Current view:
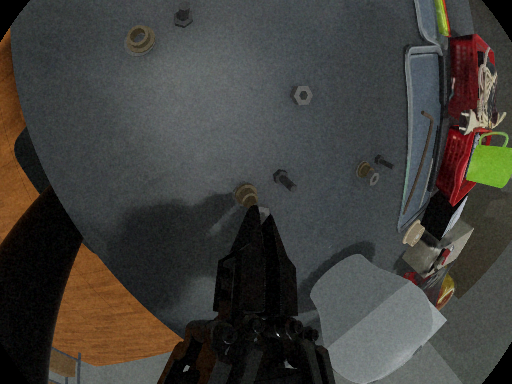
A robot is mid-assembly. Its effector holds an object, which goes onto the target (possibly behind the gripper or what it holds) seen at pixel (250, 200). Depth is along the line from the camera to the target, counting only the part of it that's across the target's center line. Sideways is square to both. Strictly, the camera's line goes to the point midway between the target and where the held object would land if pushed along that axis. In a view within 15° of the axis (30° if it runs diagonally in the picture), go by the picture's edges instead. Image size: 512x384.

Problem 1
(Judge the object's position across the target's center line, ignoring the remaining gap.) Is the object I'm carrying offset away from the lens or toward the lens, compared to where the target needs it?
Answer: It's offset away from the lens.
